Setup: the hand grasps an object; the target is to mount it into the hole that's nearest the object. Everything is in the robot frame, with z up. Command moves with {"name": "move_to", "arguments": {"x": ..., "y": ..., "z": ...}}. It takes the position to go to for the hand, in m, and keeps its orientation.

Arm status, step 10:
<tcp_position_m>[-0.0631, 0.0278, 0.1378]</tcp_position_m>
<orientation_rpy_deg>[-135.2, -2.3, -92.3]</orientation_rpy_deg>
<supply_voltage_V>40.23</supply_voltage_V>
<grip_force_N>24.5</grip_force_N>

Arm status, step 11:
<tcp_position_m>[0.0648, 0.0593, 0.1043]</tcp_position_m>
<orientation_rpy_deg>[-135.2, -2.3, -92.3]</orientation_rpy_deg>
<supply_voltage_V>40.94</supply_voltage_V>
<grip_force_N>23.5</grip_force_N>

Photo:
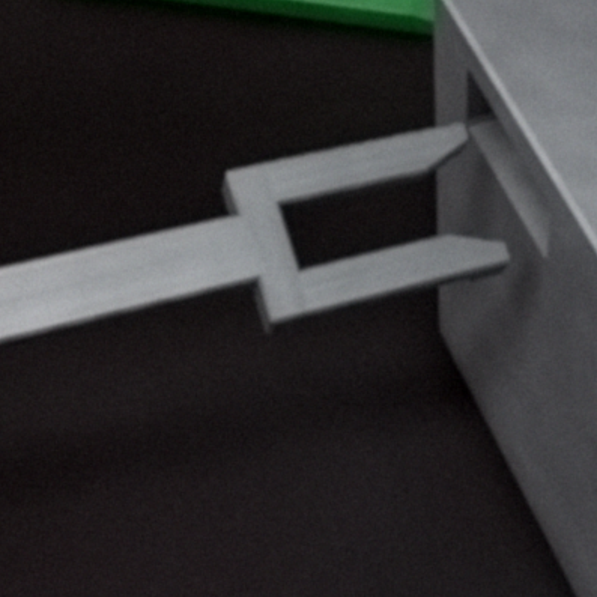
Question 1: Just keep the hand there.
{"name": "move_to", "arguments": {"x": 0.0648, "y": 0.0593, "z": 0.1043}}

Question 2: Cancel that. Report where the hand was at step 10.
[-0.0631, 0.0278, 0.1378]
